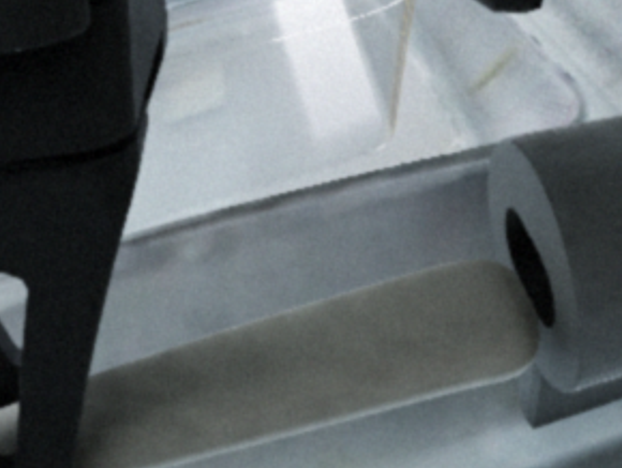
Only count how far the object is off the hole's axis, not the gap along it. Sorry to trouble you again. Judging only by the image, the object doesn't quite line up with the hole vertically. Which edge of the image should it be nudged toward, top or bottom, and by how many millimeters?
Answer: Top, 7 mm

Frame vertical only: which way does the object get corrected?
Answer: Toward the top

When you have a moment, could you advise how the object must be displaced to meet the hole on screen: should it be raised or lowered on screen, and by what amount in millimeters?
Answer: Raised, 7 mm
